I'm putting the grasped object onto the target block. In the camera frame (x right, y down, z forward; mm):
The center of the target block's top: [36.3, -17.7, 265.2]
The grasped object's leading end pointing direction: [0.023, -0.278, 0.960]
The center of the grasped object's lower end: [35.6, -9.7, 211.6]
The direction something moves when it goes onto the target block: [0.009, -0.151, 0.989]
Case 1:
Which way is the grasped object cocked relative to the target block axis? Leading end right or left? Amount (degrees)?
0.8° right
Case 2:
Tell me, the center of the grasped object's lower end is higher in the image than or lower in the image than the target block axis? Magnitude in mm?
0 mm
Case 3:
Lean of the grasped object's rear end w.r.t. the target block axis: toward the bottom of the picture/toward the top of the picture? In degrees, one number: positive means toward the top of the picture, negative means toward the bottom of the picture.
-7.5
